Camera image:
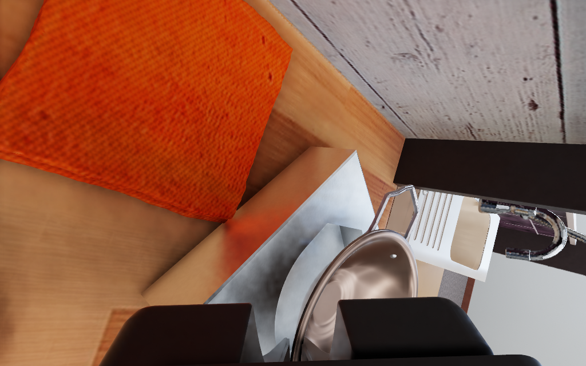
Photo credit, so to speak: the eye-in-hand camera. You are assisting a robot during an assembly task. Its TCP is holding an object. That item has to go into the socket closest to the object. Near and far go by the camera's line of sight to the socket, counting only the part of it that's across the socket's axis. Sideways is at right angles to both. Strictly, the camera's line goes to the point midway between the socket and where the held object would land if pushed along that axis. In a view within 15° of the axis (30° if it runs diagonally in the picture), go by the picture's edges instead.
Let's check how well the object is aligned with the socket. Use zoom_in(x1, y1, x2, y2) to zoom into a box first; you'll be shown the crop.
zoom_in(190, 96, 460, 366)
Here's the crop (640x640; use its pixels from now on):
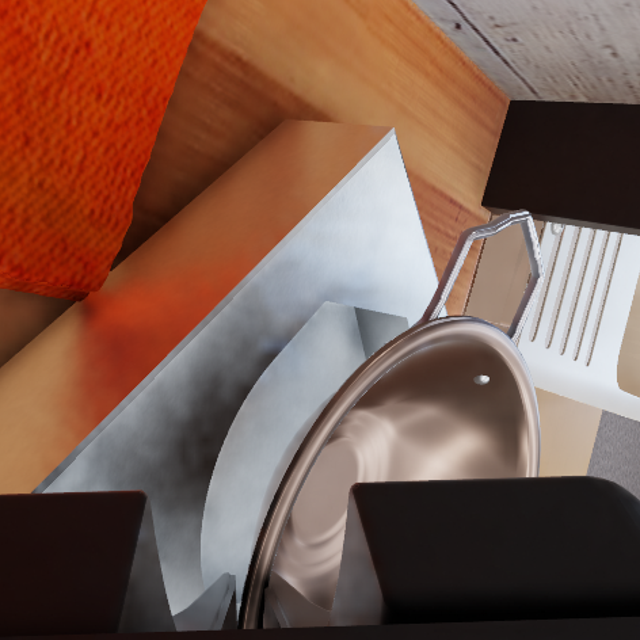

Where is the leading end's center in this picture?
(323, 490)

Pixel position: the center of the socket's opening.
(327, 474)

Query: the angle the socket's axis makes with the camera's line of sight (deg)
57°

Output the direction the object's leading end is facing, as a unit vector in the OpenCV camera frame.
[-0.64, -0.12, 0.75]

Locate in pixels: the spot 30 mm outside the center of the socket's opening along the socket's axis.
(428, 526)

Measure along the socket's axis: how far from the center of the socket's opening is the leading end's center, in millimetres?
3.4 mm

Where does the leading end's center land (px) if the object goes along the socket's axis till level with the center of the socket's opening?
(313, 484)

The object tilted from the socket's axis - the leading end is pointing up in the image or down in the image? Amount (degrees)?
Up, 1°

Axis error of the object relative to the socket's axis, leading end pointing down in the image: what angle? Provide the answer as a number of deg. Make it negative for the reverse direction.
-1

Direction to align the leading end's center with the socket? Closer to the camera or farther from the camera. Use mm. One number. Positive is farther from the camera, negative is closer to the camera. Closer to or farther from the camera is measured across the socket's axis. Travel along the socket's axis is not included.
4.0

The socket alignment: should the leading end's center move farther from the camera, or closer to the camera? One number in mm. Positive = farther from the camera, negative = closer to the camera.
4.0

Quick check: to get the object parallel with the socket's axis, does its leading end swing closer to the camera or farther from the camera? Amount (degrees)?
Closer, 4°
